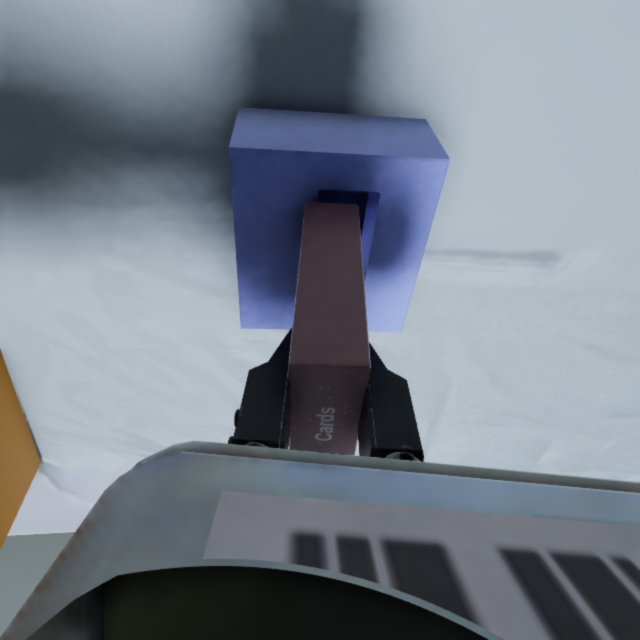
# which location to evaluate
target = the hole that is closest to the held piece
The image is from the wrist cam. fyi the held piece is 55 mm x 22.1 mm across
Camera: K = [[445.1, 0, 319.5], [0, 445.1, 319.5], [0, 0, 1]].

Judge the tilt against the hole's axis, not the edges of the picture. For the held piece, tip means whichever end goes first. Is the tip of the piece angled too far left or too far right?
Too far right

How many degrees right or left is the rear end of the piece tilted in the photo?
4° left.

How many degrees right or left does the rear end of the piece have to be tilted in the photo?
4° right.

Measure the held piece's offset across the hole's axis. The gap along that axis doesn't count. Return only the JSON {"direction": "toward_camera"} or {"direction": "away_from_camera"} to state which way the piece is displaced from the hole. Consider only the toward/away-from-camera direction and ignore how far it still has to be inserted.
{"direction": "away_from_camera"}

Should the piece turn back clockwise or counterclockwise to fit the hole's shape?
clockwise

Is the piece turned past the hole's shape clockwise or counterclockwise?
counterclockwise

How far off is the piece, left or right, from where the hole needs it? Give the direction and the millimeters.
7 mm left
